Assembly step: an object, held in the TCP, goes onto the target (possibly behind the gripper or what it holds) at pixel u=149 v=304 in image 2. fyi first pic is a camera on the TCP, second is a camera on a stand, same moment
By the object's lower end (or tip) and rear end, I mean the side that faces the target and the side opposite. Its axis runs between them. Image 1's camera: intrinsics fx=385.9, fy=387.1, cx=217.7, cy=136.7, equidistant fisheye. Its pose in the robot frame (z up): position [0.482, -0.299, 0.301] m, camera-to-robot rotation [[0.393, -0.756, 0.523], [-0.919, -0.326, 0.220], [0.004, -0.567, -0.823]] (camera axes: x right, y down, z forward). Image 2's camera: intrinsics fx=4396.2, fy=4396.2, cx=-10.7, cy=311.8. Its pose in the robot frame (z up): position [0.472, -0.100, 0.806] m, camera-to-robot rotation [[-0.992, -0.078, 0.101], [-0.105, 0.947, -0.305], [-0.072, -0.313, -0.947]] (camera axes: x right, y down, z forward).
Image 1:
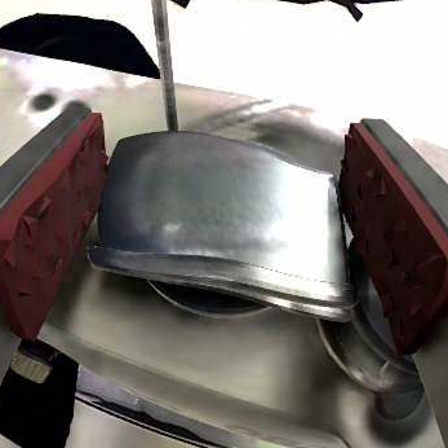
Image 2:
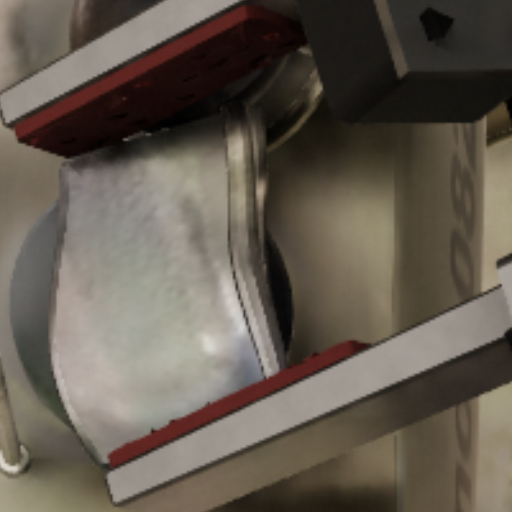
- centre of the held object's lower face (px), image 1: [226, 215]
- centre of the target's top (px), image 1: [227, 216]
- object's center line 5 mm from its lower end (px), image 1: [227, 204]
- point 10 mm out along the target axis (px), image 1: [229, 194]
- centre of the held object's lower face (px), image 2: [161, 291]
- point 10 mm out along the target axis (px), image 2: [147, 281]
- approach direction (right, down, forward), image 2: [0.07, 0.31, 0.95]
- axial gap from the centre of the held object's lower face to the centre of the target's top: 4.8 mm
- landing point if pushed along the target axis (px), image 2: [163, 302]
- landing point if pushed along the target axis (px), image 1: [225, 224]
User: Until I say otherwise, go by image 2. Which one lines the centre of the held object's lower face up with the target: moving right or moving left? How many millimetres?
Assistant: 1.8 mm left
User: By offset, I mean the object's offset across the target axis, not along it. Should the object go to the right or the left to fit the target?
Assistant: It should go to the left.
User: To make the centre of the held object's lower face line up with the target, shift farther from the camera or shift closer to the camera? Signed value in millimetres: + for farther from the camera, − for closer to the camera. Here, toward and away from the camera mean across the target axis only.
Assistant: 0.0
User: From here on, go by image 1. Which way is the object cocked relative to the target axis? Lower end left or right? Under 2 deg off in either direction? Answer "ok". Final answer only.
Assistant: ok
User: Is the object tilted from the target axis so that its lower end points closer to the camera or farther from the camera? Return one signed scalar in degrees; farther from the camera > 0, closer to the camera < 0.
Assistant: 1
